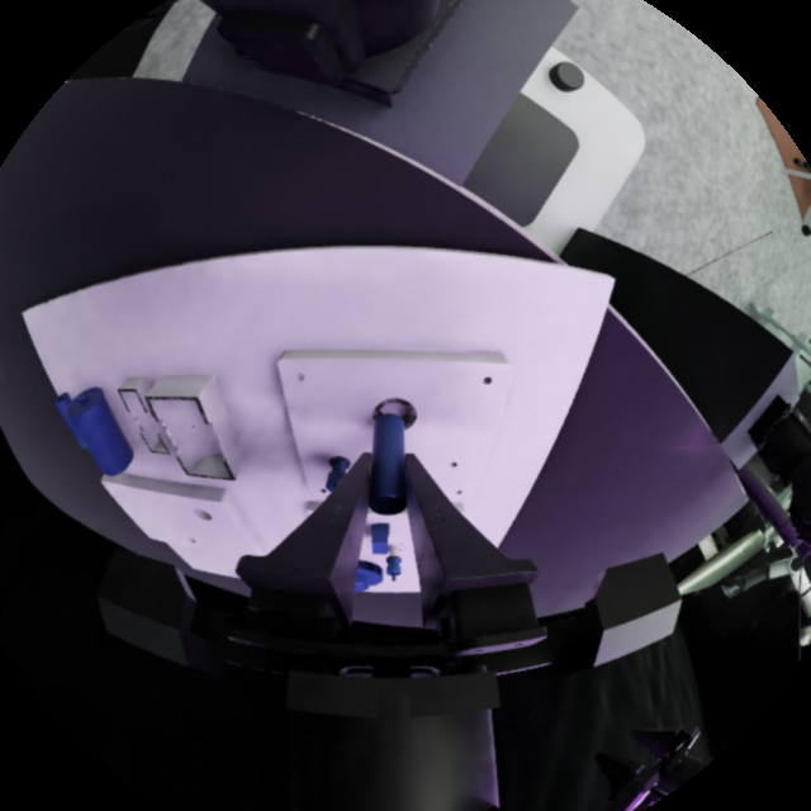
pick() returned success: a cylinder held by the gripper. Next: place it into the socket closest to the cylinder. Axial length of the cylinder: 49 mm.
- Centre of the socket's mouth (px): [394, 415]
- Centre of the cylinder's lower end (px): [388, 424]
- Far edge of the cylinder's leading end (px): [388, 435]
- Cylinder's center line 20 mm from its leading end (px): [388, 453]
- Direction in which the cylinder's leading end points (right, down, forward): [-0.03, -0.64, 0.77]
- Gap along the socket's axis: 3 mm
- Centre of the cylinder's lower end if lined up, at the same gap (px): [394, 419]
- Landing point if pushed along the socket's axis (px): [389, 420]
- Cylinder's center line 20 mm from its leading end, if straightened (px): [388, 453]

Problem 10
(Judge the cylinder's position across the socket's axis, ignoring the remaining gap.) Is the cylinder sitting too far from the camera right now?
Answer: Yes

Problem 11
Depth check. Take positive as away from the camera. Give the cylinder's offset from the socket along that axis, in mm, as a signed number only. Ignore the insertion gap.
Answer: +3
